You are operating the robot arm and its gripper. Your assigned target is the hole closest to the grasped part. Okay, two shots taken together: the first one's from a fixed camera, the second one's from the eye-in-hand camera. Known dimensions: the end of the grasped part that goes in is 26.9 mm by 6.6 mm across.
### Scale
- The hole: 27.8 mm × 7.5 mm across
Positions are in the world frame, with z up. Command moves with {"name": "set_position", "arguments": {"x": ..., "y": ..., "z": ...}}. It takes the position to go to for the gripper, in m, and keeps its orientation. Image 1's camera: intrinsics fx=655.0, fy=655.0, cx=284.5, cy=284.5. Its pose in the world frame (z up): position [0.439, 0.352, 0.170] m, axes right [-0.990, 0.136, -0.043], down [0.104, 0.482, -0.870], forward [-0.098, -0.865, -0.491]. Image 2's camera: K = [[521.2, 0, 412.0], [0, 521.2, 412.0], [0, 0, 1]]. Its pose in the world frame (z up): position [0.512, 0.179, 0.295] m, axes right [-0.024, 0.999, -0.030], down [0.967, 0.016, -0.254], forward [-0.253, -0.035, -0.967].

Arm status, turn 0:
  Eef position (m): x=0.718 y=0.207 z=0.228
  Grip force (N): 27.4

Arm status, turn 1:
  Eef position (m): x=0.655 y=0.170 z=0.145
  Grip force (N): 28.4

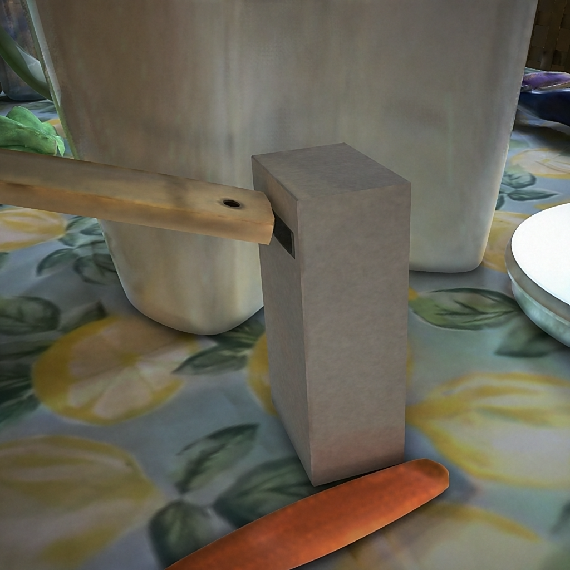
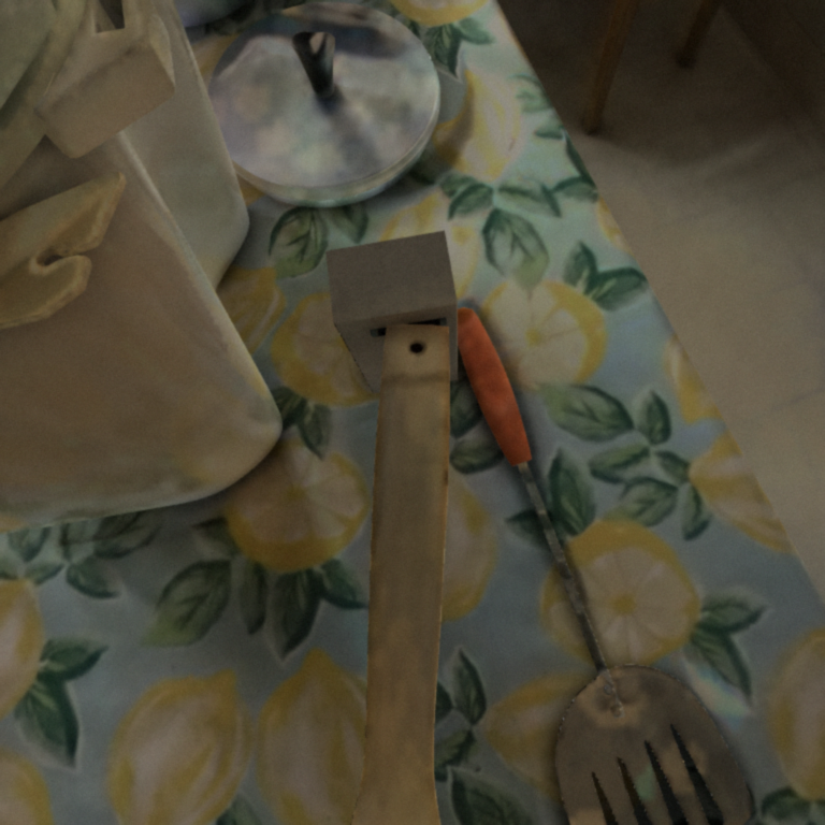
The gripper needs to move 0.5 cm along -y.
{"name": "set_position", "arguments": {"x": 0.655, "y": 0.165, "z": 0.145}}

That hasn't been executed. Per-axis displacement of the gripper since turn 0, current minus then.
x=-0.063 y=-0.037 z=-0.083
